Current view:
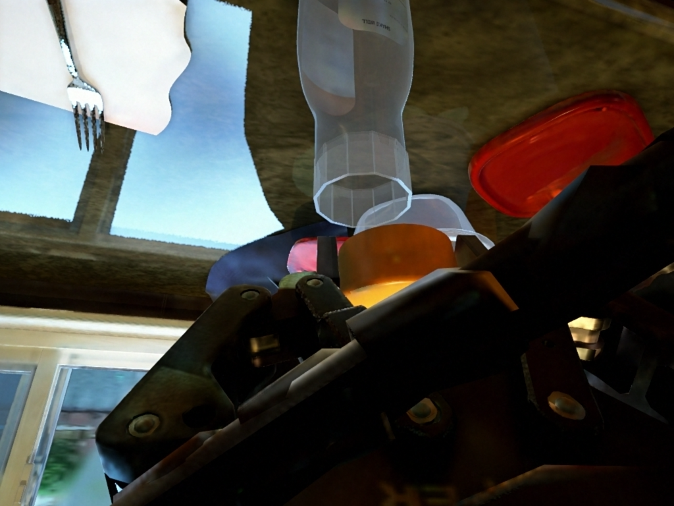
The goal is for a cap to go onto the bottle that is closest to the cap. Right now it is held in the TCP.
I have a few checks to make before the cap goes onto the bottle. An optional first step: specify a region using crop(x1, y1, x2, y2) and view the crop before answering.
crop(240, 80, 530, 370)
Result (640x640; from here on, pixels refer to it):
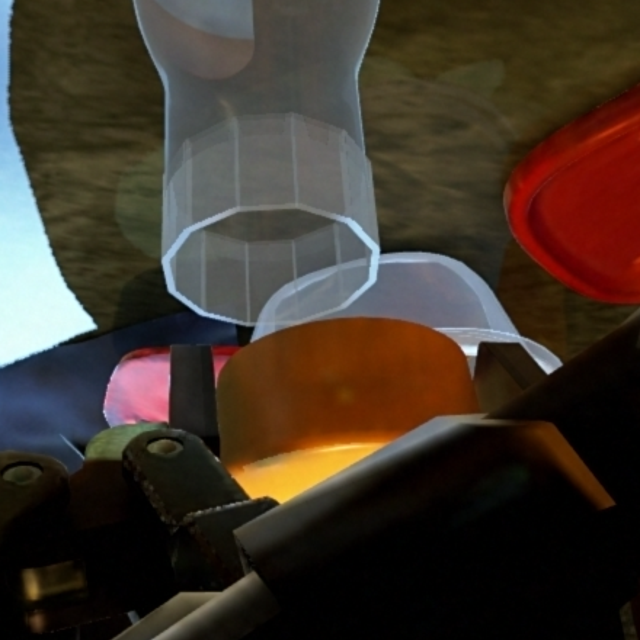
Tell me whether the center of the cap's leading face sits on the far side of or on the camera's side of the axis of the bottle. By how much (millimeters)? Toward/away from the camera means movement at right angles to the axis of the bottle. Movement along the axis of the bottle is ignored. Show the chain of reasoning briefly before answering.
Leading end at (340, 380), bottle at (271, 270)
Gap along the axis ≈ 21.1 mm
Pushed straight on, it lands at (333, 282)
Its miss has a component of 17.1 px away from the camera
Scale that way ≈ 2.92 px/mm
Offset = 17.1 / 2.92 = 5.9 mm
So: 5.9 mm to the far side
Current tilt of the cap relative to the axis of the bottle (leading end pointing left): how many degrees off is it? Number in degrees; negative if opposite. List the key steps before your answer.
Leading end at (340, 380)
10 mm back along its center line: (345, 430)
If it were straight, that would be at (344, 430)
The difference has a component of 1.0 px right
At about 5.72 px/mm, that's 1.0 / 5.72 = 0.2 mm
Its tail end leans asin(0.2 / 10) = 1° that way, so its leading end points left
So: +1
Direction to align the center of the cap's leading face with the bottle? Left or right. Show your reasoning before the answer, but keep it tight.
Leading end at (340, 380), bottle at (271, 270)
Gap along the axis ≈ 21.1 mm
Pushed straight on, it lands at (333, 282)
Its miss has a component of 60.8 px right
Scale that way ≈ 5.31 px/mm
Offset = 60.8 / 5.31 = 11.5 mm
So: left
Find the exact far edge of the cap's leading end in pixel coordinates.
(340, 430)
